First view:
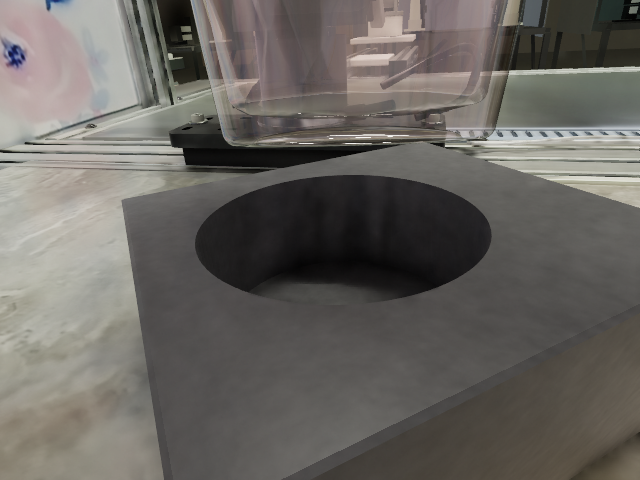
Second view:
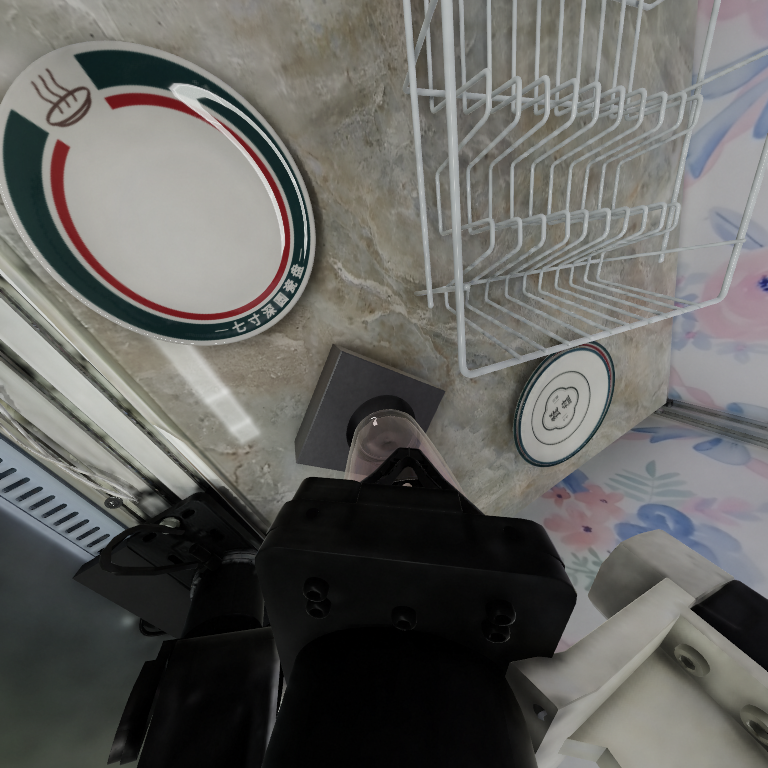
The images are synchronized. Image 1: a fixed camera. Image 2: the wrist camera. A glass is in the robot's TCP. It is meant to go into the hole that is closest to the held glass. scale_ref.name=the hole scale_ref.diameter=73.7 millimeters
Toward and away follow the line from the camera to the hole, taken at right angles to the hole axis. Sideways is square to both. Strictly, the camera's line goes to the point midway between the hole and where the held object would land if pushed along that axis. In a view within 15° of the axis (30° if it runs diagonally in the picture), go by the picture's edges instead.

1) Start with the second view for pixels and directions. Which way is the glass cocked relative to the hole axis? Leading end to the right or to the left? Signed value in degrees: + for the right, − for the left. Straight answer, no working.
15.6
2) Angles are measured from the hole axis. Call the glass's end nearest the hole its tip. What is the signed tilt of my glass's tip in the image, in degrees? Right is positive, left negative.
15.6°
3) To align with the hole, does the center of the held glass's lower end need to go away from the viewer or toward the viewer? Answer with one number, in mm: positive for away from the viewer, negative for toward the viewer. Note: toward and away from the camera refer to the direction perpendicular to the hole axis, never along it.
4.3
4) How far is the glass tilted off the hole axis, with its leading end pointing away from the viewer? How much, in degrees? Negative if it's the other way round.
-0.3
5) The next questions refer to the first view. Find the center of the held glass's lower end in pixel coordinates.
(355, 143)
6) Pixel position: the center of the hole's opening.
(339, 220)
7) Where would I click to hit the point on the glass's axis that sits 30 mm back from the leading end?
(354, 7)
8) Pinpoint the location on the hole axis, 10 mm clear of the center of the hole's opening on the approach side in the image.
(338, 184)
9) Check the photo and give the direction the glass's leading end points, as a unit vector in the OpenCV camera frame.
[0.03, 0.98, 0.20]
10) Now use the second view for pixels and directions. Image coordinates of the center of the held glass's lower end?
(386, 436)
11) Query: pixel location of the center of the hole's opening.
(382, 429)
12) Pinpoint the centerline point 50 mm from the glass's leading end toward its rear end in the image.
(395, 477)
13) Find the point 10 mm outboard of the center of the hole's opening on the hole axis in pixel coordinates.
(386, 434)
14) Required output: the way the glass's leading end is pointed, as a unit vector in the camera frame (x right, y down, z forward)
[-0.12, -0.44, 0.89]
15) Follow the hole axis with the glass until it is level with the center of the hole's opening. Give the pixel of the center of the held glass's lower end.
(379, 427)
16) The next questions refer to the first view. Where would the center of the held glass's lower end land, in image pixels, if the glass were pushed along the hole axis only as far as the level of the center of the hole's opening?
(356, 219)
